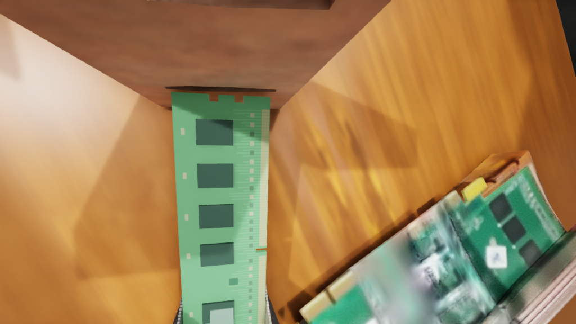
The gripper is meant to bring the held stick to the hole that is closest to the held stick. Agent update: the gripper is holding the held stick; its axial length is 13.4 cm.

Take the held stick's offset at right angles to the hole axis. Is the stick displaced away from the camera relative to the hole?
Yes

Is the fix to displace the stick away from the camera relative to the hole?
No

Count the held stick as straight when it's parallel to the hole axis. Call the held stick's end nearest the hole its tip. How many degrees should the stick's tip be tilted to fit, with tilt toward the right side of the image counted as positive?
-2°

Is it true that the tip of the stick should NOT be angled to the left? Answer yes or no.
no

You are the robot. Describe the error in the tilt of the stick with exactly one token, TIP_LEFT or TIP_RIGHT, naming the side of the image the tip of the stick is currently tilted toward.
TIP_RIGHT

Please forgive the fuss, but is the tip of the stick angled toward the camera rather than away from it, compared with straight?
Yes

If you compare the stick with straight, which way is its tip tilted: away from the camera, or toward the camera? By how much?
Toward the camera, 9 degrees

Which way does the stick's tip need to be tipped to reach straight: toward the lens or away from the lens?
Away from the lens, by 9°.
